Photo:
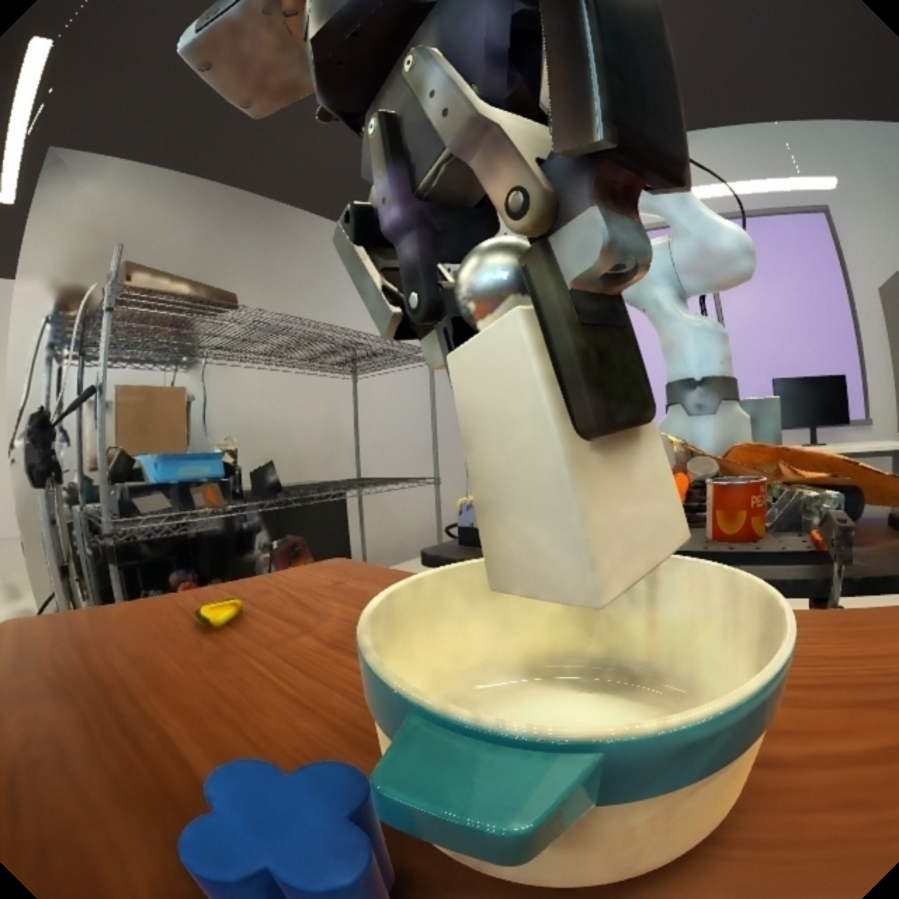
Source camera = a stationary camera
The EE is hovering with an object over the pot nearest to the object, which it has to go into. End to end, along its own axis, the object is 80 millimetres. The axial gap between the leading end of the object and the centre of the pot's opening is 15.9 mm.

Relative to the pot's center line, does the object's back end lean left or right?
Left
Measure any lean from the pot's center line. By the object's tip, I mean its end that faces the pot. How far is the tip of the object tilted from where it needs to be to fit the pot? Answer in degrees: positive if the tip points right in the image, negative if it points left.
+13°
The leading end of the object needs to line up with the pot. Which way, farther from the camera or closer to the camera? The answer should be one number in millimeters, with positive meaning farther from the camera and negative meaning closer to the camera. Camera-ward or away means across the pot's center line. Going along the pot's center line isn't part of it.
+21.8
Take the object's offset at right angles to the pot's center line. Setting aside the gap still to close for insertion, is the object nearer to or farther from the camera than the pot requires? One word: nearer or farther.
nearer
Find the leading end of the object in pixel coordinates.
[591, 568]
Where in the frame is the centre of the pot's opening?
[577, 600]
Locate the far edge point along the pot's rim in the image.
[579, 551]
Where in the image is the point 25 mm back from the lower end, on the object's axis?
[565, 464]
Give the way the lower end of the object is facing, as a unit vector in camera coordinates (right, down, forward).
[0.27, 0.96, -0.02]
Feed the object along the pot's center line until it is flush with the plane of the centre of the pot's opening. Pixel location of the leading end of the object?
[589, 631]
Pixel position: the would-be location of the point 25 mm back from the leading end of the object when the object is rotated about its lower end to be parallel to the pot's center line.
[590, 460]
